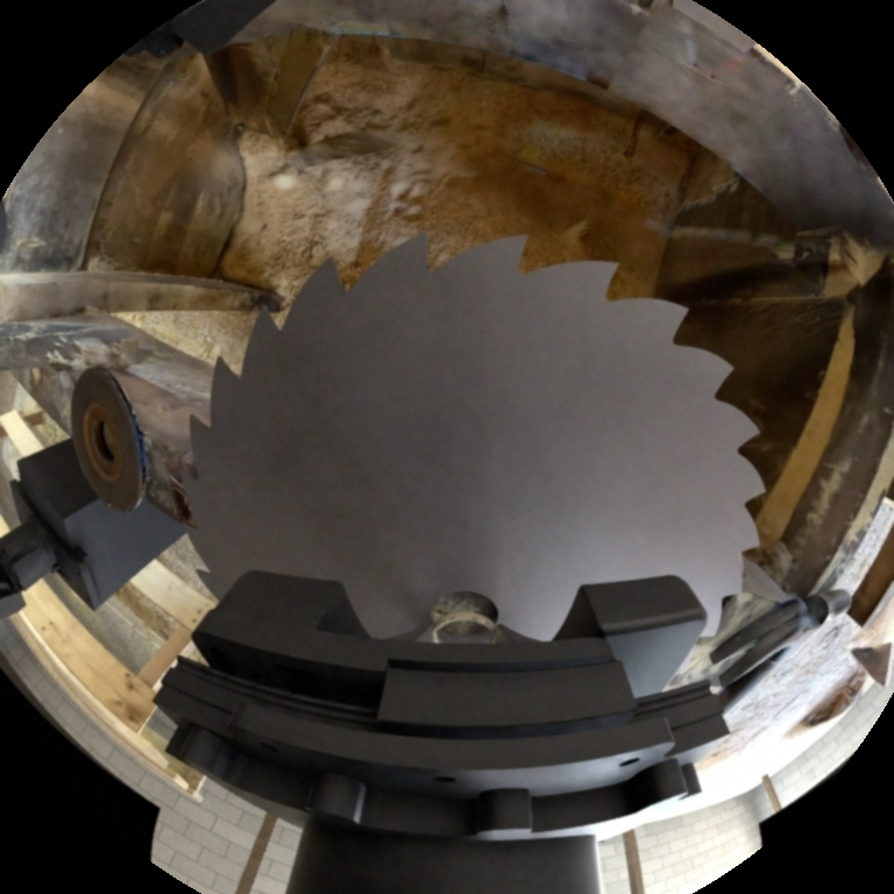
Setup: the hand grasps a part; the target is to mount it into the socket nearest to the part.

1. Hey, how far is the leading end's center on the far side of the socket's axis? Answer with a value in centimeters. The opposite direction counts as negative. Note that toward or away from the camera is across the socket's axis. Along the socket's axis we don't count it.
0.93
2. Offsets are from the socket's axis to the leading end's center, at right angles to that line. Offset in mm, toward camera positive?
-9.3 mm
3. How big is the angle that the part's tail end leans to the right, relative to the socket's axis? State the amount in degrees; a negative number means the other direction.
1
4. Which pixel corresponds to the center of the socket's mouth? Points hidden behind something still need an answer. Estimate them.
[464, 615]
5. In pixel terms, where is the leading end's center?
[464, 633]
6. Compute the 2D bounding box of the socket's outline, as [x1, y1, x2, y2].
[430, 591, 498, 637]
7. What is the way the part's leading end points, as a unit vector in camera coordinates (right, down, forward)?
[0.06, -0.35, 0.94]
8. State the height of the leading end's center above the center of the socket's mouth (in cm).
0.25 cm
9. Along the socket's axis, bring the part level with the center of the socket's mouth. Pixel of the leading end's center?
[464, 629]
